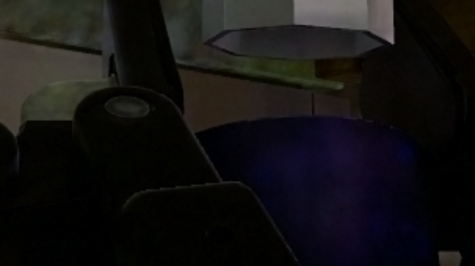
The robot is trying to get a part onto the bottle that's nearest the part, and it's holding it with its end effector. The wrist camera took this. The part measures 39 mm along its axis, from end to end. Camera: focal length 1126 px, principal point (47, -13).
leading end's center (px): (286, 163)
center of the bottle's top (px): (296, 44)
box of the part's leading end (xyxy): [154, 113, 423, 204]
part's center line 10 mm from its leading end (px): (293, 237)
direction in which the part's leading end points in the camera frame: [0.02, -0.87, 0.48]
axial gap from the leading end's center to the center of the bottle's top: 14.2 mm
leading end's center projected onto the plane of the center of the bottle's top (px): (286, 59)
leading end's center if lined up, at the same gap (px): (296, 156)
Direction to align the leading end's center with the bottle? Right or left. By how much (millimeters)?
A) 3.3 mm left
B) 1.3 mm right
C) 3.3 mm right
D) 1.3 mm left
B
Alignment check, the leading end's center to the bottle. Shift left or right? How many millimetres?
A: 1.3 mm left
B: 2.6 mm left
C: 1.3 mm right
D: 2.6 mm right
C
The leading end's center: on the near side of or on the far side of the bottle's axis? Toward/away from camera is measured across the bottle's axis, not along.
far side
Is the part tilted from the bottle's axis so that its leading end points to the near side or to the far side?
far side
